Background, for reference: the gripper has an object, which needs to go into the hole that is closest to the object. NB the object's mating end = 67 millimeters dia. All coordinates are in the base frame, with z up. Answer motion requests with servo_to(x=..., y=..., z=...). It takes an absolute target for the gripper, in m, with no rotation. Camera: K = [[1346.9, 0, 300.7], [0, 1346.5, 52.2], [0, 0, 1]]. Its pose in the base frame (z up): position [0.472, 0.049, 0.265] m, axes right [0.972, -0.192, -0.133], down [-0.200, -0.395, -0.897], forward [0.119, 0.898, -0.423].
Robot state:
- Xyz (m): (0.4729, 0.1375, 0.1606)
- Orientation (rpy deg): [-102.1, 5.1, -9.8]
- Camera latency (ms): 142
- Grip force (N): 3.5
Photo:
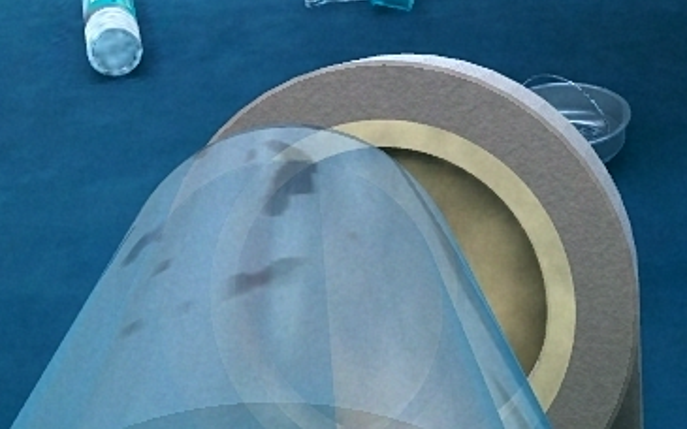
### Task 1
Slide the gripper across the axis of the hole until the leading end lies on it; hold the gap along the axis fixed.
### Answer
servo_to(x=0.4832, y=0.1285, z=0.1509)
